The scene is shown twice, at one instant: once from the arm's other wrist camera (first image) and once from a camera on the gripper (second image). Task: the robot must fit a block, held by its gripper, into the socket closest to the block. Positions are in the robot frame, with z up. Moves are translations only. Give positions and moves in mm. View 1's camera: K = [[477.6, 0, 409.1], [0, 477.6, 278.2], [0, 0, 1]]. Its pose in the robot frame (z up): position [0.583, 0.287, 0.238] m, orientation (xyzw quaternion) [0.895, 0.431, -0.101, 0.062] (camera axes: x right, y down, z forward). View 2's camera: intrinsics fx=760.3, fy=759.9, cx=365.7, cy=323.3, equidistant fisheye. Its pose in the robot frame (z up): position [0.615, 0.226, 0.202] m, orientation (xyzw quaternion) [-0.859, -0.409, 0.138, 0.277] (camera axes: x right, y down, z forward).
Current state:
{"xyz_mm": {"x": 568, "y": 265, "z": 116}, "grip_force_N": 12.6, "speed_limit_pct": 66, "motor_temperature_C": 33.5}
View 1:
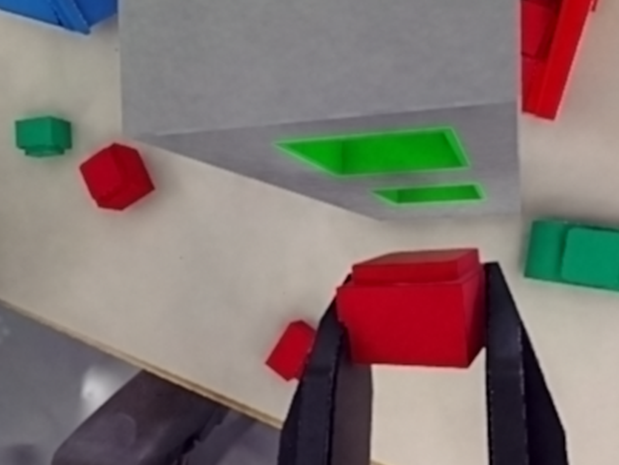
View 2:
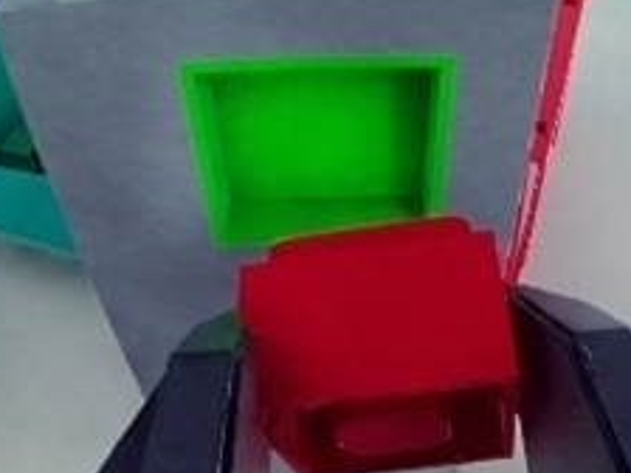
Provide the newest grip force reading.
12.6 N
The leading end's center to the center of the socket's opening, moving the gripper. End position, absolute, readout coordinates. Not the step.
{"x": 543, "y": 274, "z": 115}
